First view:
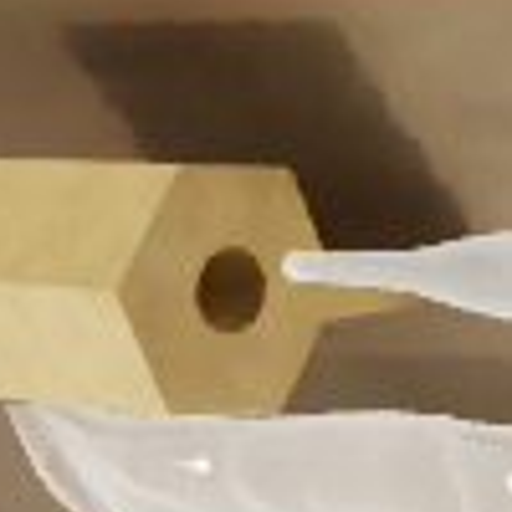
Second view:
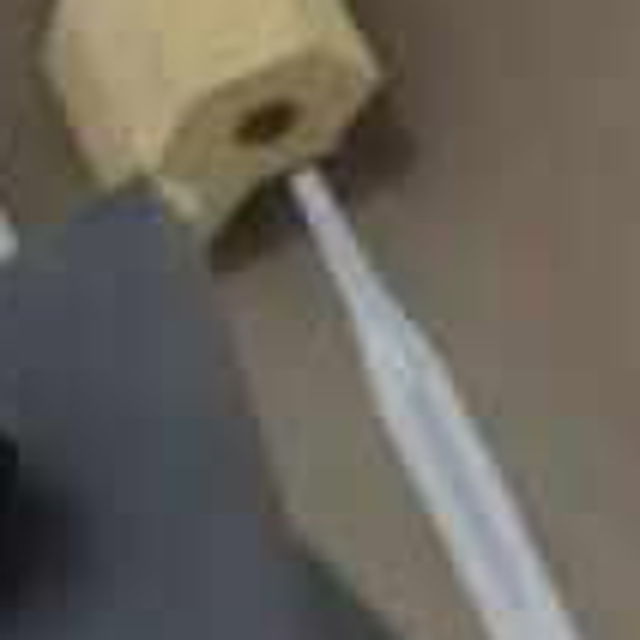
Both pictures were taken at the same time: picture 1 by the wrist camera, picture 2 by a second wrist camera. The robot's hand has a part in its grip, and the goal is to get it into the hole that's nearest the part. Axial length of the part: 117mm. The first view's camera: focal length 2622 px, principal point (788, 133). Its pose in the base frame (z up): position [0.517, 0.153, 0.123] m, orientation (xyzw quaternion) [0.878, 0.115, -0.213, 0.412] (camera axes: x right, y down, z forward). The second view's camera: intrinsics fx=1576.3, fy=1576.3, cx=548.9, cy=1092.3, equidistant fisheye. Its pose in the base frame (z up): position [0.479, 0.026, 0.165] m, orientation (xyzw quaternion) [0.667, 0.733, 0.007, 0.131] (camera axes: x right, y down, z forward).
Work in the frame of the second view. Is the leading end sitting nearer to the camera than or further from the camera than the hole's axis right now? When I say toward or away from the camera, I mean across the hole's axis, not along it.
Further
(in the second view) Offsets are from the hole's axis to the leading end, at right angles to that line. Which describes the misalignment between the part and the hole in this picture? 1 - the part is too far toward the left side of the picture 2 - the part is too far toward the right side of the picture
2
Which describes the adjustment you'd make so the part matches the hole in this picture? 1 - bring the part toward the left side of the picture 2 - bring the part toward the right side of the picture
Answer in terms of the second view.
1
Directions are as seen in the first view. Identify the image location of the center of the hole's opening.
(231, 290)
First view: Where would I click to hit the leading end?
(295, 265)
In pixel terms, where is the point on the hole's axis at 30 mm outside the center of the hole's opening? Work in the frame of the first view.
(473, 308)
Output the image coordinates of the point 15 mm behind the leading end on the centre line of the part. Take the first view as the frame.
(416, 271)
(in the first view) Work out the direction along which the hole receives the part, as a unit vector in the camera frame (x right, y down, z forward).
[-0.78, -0.01, 0.63]
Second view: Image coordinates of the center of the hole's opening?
(266, 124)
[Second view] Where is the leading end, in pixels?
(304, 178)
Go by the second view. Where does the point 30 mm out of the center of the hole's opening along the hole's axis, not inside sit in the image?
(388, 363)
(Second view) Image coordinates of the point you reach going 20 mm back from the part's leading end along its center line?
(385, 337)
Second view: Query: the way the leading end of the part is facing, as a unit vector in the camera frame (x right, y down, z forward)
[-0.43, -0.90, -0.11]
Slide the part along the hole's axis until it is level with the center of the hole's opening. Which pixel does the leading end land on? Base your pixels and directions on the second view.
(280, 133)
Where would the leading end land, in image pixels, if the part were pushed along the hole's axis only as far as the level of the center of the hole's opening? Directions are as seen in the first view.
(248, 262)
